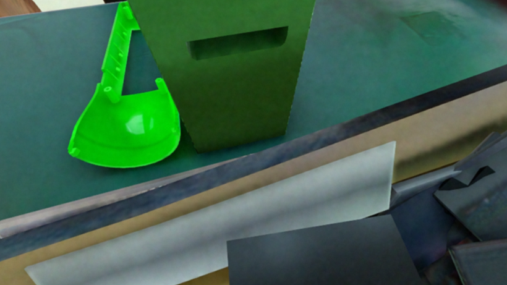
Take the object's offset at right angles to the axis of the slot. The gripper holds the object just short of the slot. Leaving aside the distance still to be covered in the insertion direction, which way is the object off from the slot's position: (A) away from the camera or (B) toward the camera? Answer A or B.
B

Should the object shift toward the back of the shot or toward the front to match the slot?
Toward the back

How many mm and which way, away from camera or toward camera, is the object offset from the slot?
2.8 mm toward the camera.

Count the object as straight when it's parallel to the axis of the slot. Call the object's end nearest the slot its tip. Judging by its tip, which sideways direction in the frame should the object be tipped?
Left
